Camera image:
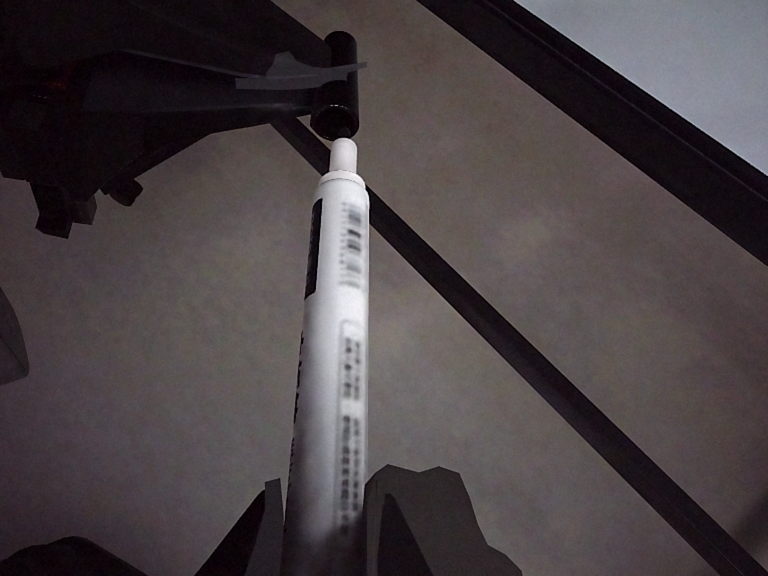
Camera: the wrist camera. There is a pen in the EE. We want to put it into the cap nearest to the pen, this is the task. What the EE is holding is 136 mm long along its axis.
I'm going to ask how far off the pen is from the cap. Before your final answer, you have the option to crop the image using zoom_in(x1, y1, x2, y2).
zoom_in(280, 60, 420, 200)
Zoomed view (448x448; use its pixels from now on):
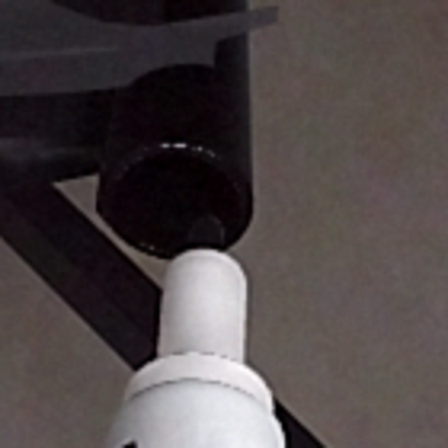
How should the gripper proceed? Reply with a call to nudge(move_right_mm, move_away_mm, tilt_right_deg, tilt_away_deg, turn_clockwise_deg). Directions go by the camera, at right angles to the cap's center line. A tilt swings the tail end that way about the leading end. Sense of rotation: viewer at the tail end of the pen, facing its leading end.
nudge(-2.9, 0.1, 0, 1, 0)
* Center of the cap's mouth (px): x=176, y=205
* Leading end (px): x=207, y=219
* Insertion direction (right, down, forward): [0.00, -0.87, 0.50]
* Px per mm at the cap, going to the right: 10.8
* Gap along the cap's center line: 1.6 mm
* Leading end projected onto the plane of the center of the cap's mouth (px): x=207, y=207
